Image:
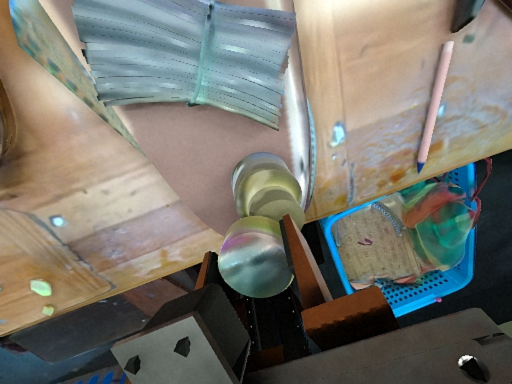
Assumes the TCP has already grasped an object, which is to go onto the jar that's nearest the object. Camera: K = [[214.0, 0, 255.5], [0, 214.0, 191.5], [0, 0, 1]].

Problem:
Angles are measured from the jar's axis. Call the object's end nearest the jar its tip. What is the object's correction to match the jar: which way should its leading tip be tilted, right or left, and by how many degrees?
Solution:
Left, 10 degrees
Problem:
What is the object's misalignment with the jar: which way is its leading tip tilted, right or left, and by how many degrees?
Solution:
Right, 10 degrees
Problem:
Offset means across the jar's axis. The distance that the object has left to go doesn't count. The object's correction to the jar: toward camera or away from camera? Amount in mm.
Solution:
Toward camera, 9 mm.
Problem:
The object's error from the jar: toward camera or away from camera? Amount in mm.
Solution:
Away from camera, 9 mm.
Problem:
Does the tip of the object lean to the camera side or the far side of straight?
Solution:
It leans to the far side, by 12°.
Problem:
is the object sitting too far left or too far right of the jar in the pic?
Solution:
too far left
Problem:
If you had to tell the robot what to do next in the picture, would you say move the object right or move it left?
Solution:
I'd say move it right.
